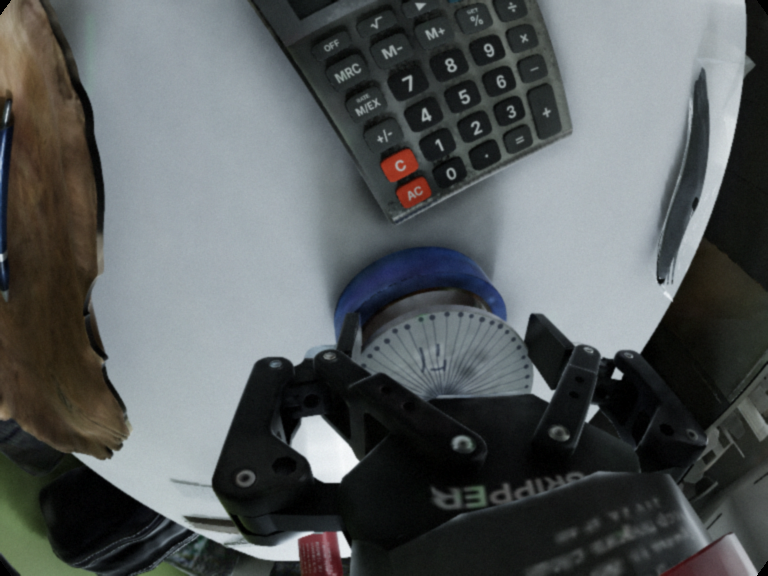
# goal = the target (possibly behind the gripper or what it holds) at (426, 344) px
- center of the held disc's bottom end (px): (440, 390)
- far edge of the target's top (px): (442, 388)
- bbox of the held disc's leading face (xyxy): [347, 303, 528, 451]
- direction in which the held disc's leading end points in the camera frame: [0.00, -0.33, 0.94]
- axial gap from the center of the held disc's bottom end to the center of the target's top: 20.8 mm
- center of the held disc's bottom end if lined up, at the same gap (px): (437, 373)
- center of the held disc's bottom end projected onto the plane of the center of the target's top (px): (430, 362)
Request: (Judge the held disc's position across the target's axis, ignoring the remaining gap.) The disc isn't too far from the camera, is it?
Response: Yes, it is.
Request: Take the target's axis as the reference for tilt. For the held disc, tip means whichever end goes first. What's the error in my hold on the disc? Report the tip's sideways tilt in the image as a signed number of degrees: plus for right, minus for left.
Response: 4°
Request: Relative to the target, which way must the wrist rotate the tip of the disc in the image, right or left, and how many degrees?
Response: Left, 4 degrees
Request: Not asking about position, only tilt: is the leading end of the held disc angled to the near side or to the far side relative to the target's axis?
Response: far side
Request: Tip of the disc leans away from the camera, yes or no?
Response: Yes
